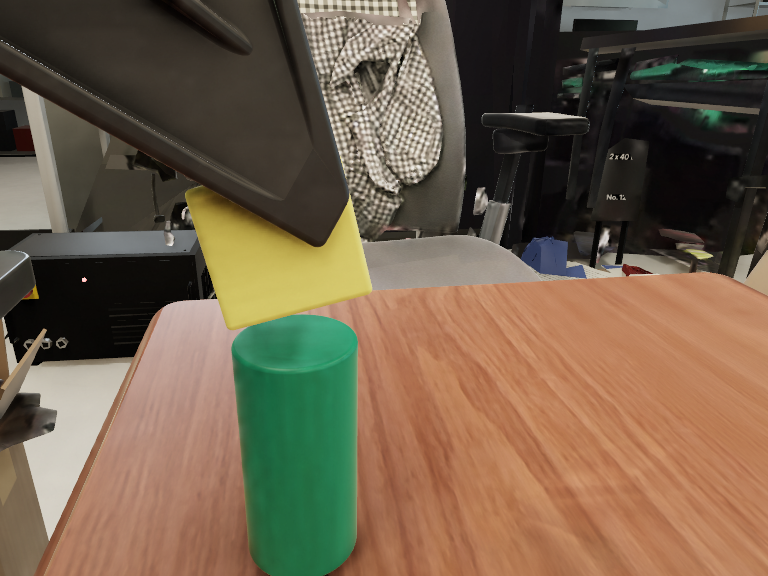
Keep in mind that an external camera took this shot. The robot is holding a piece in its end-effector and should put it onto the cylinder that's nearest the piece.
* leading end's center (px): [301, 296]
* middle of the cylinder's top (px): [295, 338]
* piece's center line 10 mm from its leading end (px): [289, 254]
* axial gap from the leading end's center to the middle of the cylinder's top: 11.5 mm
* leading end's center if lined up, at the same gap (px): [293, 293]
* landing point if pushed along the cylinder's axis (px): [303, 342]
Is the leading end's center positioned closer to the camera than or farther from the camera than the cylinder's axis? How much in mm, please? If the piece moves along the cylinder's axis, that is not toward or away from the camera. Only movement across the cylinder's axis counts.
closer, 2.1 mm
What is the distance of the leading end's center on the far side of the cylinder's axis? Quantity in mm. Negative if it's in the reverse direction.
-2.1
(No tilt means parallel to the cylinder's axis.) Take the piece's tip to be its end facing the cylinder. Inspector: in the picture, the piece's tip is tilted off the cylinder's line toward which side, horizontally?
Right
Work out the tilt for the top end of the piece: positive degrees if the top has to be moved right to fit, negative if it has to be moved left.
+13°
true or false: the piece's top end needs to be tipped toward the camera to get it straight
true
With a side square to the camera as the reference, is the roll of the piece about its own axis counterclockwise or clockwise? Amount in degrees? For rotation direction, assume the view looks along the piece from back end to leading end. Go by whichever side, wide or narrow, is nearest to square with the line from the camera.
clockwise, 4 deg
